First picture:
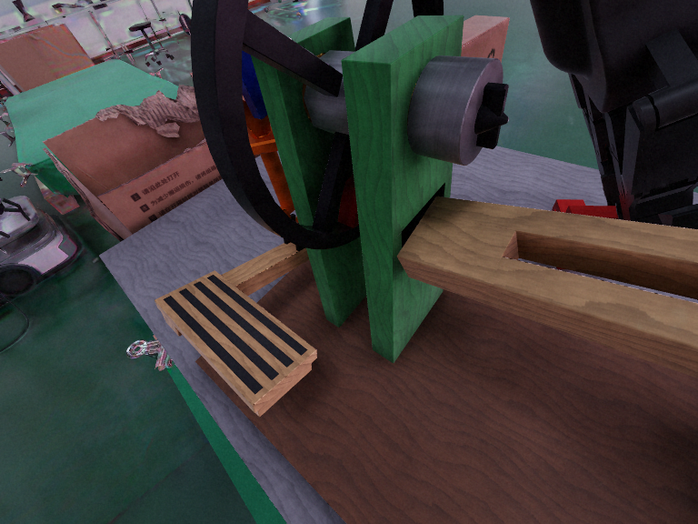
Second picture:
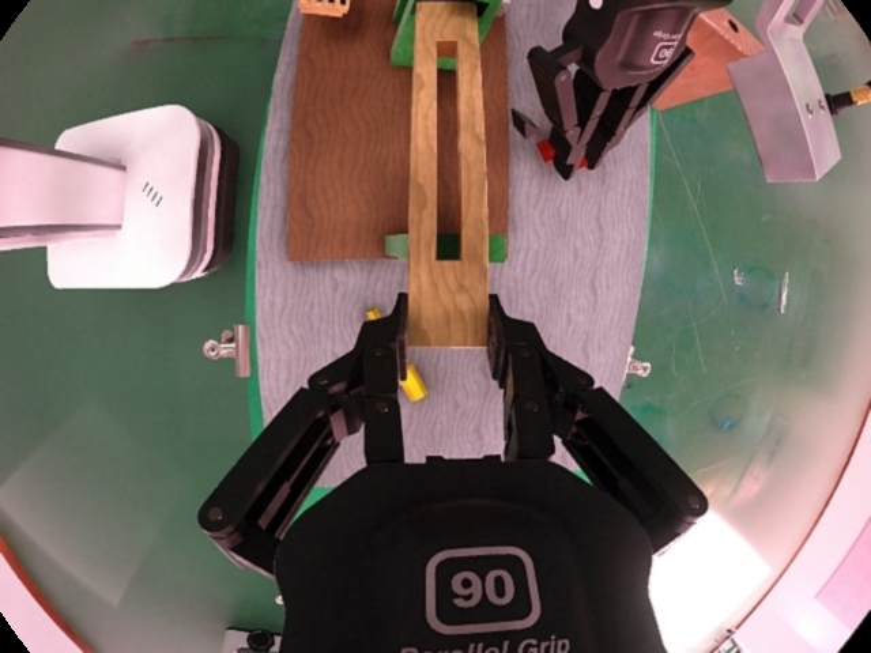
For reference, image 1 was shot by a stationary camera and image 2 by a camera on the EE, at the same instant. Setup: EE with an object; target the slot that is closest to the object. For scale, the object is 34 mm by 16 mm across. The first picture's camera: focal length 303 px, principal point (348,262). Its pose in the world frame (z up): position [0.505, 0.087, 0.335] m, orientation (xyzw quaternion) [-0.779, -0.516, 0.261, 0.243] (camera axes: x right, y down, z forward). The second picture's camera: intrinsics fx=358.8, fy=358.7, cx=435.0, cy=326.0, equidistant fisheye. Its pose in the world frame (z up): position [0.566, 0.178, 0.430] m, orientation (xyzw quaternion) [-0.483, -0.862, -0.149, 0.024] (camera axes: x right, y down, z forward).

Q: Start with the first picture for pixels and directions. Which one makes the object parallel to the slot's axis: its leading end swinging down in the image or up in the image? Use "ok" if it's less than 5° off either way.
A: Up

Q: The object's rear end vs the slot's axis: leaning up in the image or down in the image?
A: Up

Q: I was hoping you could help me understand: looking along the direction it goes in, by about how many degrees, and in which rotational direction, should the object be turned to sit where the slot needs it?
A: 12.0° clockwise

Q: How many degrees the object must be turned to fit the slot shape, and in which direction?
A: 12.0° clockwise

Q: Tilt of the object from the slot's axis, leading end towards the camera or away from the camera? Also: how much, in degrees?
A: 10.5° away

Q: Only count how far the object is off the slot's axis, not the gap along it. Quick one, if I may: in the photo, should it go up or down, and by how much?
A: Up, 6.5 mm

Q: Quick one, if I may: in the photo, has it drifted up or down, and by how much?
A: Down, 6.5 mm
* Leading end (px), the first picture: (421,236)
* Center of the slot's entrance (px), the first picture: (424,221)
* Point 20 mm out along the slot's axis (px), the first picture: (469,237)
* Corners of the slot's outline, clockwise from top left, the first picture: (444,183), (442,212), (403,259), (402,231)
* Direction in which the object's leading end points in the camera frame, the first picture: [-0.70, -0.26, 0.66]
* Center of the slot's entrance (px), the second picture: (456,6)
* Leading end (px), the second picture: (445,10)
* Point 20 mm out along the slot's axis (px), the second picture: (456,30)
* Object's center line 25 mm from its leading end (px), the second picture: (446,36)
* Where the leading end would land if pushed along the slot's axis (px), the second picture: (445,7)
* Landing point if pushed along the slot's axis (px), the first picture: (417,234)

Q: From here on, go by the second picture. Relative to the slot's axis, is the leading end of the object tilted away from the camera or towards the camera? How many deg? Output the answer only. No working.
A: 12.7° away
